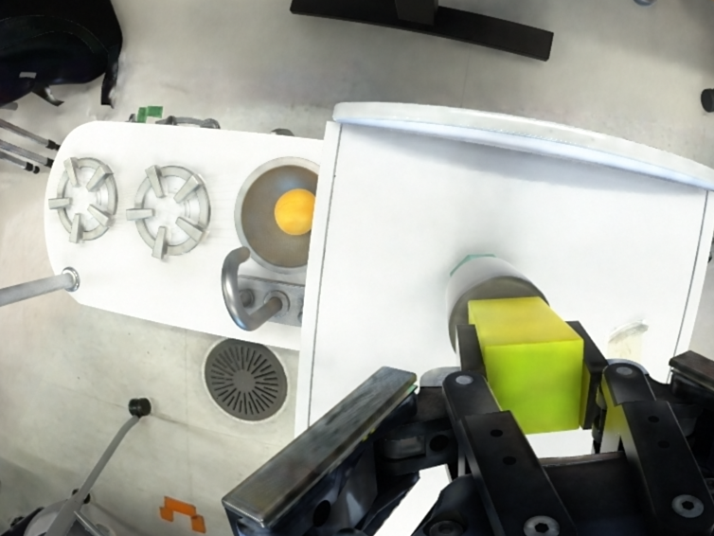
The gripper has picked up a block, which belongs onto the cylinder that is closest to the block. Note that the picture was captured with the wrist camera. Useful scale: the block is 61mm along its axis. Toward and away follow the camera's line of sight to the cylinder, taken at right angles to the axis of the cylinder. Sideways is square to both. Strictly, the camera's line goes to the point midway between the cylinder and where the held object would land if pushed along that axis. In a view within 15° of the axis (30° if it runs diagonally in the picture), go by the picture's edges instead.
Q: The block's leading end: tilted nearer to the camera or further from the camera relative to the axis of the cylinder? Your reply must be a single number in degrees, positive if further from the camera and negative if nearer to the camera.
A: 0.3
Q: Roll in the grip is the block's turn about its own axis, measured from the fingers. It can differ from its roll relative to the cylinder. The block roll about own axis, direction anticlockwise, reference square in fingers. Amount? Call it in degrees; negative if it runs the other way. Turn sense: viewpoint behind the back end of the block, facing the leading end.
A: 1.4
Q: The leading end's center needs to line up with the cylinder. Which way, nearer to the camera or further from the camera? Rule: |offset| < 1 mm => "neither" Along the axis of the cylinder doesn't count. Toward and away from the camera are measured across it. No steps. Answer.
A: Nearer
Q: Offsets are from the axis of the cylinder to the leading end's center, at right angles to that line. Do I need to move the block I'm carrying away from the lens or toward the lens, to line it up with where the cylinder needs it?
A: I need to move it toward the lens.
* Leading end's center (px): (505, 333)
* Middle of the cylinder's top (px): (502, 329)
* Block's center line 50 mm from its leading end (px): (528, 377)
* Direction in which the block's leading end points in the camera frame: [-0.02, -0.14, 0.99]
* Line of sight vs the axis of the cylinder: 18.0°
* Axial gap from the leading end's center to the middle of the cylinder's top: 0 mm
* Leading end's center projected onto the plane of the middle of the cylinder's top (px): (504, 333)
